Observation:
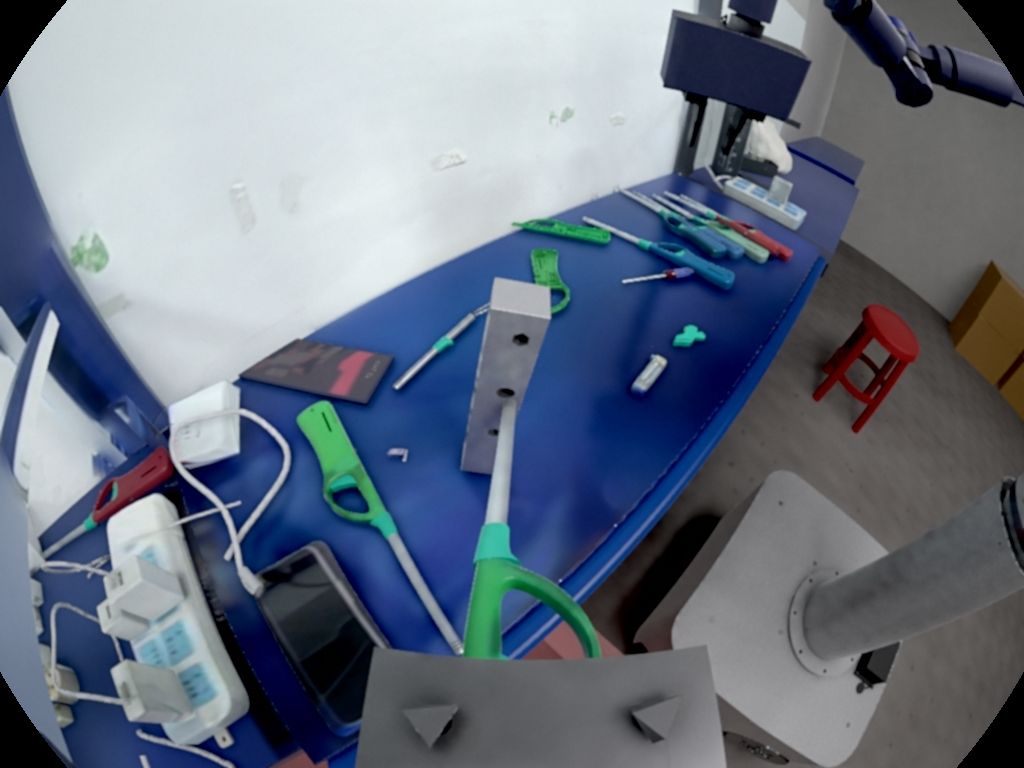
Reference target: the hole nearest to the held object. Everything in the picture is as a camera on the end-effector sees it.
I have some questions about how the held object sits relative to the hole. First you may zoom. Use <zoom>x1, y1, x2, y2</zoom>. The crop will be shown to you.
<zoom>460, 340, 560, 440</zoom>
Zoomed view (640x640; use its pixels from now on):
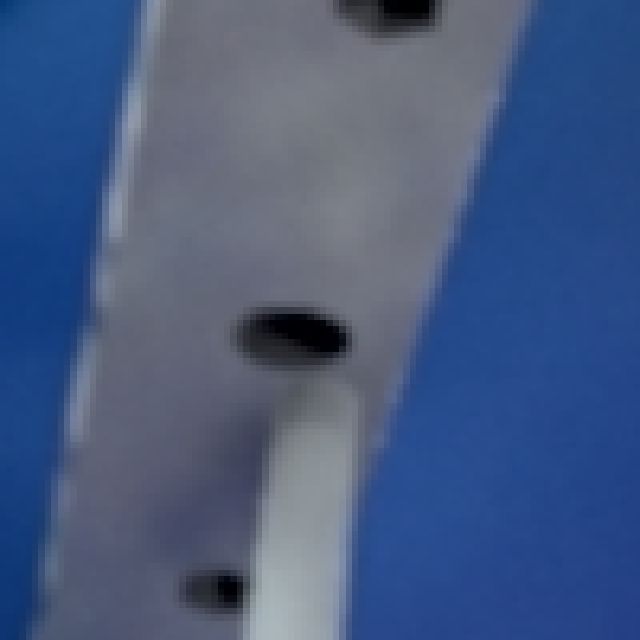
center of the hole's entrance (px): (293, 338)
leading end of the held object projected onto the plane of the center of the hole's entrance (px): (322, 352)
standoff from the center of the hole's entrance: 6 mm
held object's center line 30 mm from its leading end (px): (310, 565)
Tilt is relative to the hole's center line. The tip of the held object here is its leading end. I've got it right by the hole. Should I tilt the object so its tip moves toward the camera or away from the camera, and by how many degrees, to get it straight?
Tip toward the camera, 24°
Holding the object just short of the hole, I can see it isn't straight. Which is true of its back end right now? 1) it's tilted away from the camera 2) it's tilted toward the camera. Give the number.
2
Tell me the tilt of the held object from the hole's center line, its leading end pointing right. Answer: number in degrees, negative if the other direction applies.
0
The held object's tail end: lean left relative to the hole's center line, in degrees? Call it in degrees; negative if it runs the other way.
0
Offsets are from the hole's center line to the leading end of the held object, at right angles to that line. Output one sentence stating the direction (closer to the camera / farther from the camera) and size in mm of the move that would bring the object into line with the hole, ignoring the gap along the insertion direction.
Move it 2 mm closer to the camera.
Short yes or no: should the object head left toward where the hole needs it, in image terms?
Yes
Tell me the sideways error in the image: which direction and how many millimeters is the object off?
Right, 3 mm
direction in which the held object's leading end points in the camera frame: [0.02, -0.45, 0.89]
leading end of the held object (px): (319, 400)
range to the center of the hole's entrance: 25.8 cm
